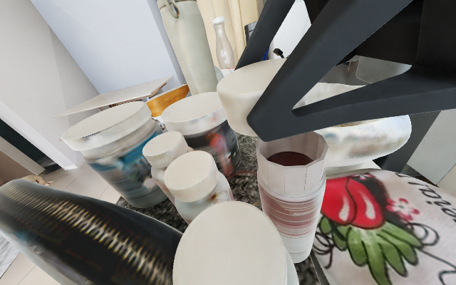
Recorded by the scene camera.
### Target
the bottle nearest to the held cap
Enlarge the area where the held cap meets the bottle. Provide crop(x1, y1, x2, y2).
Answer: crop(180, 20, 360, 200)
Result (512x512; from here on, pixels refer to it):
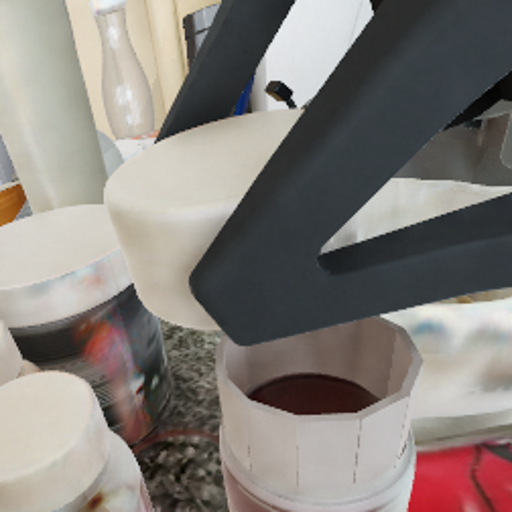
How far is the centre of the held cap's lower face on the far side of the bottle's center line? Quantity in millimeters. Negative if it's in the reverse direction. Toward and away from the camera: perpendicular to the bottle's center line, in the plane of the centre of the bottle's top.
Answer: 10.7
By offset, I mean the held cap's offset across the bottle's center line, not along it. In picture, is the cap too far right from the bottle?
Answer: No
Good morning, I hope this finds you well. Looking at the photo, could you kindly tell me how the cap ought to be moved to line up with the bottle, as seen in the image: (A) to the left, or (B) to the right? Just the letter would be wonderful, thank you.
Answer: B
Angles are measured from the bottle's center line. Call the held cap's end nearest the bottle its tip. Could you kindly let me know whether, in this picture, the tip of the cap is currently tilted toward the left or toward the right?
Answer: The tip is tilted toward the right.
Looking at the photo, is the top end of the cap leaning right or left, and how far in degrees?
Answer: Left, 2.5°
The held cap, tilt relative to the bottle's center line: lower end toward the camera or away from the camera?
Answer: Away
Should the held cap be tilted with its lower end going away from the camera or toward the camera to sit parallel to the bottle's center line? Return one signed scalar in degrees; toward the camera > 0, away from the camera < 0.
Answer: 4.7
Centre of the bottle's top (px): (310, 352)
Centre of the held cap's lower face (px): (239, 266)
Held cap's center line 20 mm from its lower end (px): (222, 162)
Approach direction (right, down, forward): [0.23, 0.78, 0.58]
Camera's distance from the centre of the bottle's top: 8.3 cm
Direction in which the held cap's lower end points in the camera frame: [0.28, 0.73, 0.62]
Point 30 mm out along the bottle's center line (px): (312, 185)
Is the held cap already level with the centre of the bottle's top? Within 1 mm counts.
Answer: No
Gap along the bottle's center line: 12.9 mm
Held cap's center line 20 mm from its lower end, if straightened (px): (228, 157)
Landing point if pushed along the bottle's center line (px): (244, 322)
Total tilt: 5.3°
